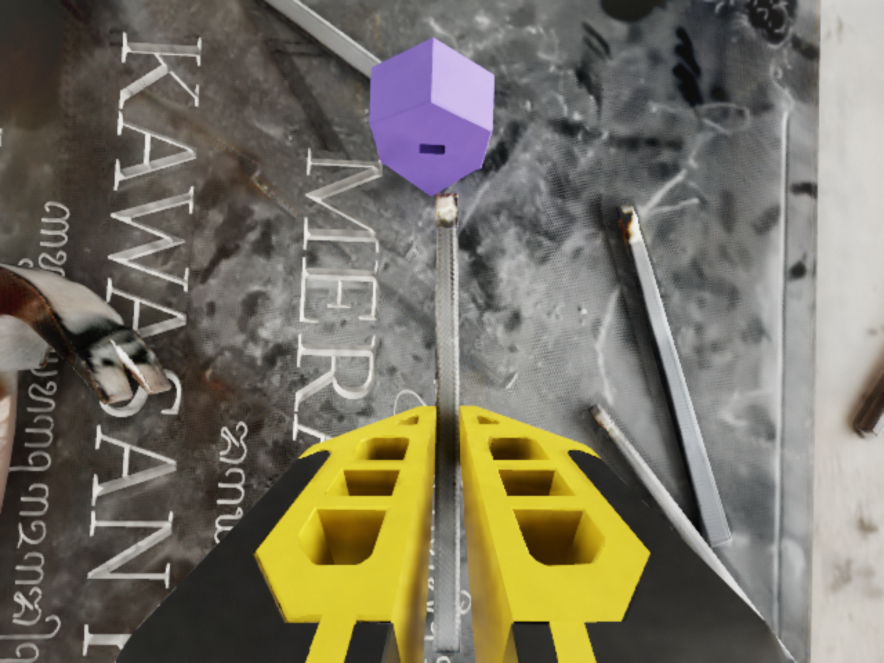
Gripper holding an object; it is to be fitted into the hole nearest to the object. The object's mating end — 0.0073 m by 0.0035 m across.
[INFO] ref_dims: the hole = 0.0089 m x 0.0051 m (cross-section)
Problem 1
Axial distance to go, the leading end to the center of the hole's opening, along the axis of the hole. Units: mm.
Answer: 15.6 mm
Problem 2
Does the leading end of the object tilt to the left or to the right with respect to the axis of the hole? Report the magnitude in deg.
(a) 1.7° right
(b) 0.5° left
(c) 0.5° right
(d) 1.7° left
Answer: d
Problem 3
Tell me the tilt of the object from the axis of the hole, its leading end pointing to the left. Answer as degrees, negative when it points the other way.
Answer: 1.7
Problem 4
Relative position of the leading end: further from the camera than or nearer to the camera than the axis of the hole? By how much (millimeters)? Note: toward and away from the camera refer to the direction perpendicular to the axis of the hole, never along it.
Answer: nearer, 3.3 mm
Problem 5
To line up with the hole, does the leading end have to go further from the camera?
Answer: yes
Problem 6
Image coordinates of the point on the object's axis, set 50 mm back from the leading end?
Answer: (447, 354)
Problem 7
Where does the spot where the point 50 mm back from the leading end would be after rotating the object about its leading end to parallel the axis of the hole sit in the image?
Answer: (442, 354)
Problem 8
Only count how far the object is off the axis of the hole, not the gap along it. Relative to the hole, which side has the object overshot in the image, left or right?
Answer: Right
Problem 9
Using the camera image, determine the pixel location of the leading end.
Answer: (447, 193)
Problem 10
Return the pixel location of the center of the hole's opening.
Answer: (431, 149)
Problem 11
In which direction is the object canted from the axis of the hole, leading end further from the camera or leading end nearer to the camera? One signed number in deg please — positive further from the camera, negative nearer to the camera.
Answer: 1.3
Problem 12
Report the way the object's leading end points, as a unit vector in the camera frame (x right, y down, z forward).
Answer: [0.00, -1.00, 0.04]
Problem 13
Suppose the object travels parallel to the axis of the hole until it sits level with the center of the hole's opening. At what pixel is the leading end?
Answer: (449, 143)
